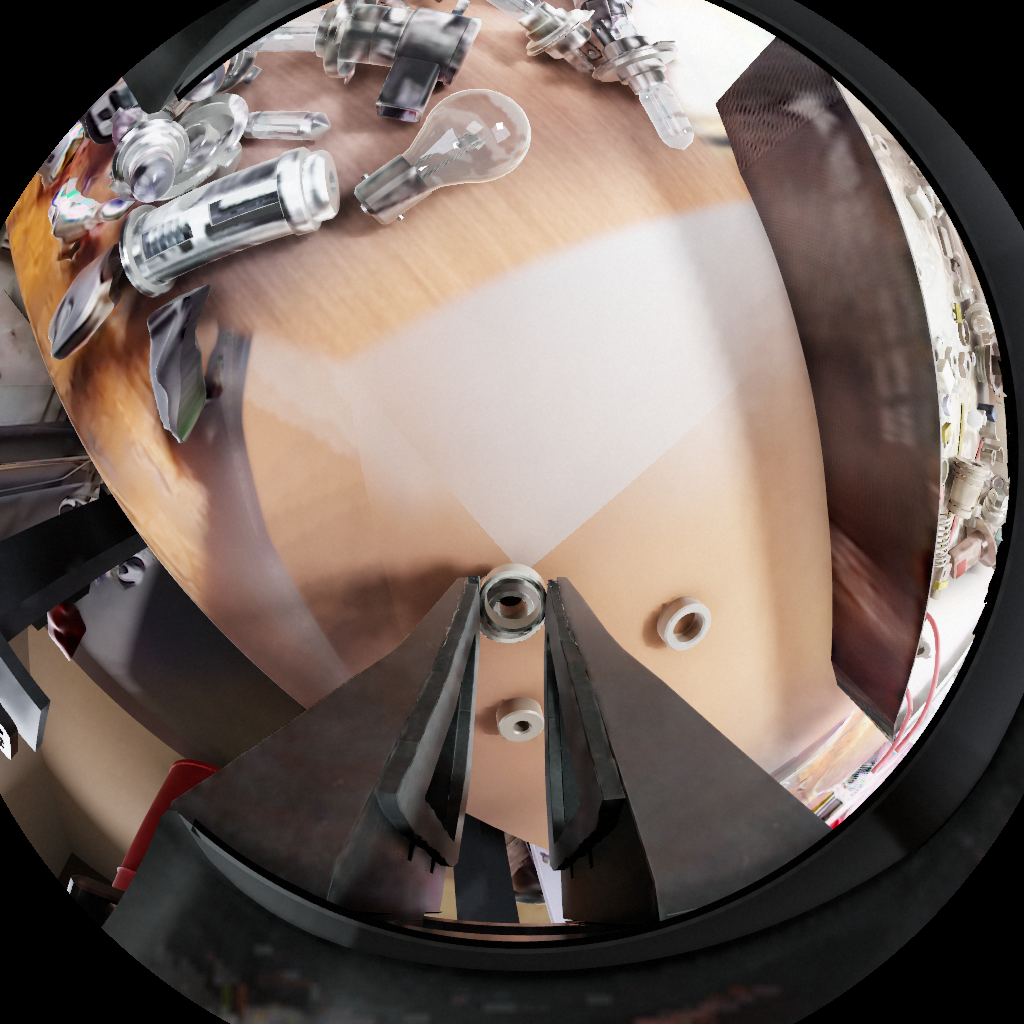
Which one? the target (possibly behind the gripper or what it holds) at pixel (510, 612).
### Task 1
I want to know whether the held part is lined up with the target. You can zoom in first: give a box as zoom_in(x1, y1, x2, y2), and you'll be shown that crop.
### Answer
zoom_in(400, 480, 590, 670)
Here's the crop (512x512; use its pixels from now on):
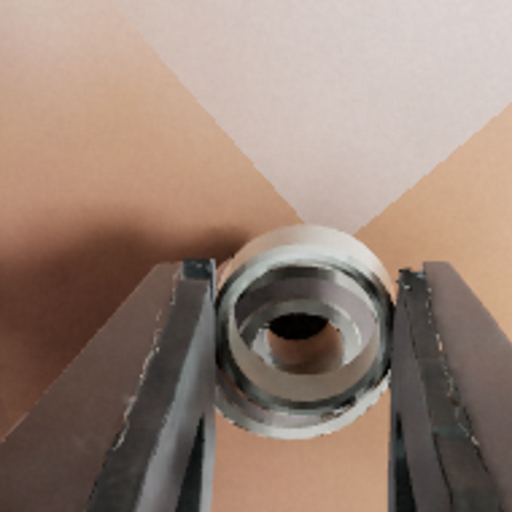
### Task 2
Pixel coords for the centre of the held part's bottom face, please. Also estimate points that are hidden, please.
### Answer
x=305, y=308
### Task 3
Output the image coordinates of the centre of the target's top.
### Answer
x=298, y=357
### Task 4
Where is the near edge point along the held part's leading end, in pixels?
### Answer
x=283, y=225
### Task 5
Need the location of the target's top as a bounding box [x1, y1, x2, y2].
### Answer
[193, 263, 398, 442]
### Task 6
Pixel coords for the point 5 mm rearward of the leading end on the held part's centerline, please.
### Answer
x=304, y=328
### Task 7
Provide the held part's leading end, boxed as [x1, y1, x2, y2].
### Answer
[216, 223, 395, 388]
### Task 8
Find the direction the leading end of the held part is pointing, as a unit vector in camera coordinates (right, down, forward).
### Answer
[0.03, -0.17, 0.98]
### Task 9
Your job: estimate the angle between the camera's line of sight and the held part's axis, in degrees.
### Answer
22
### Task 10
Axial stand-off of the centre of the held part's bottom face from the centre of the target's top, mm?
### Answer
3.8 mm
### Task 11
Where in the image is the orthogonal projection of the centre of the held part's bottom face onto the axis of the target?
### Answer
x=303, y=375
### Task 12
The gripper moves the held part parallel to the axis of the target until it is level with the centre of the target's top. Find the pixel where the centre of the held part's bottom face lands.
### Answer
x=300, y=291
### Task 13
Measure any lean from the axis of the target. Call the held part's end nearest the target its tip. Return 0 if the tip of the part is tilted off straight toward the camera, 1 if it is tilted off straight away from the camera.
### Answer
1
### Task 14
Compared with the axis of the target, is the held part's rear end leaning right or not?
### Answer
No
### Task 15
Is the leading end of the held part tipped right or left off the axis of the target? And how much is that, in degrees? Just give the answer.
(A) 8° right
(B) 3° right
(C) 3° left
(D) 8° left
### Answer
A
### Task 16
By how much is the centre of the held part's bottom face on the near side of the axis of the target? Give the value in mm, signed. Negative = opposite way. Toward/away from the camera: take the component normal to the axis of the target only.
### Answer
7.4
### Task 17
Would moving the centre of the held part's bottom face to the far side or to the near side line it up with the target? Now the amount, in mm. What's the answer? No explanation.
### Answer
7.4 mm to the far side
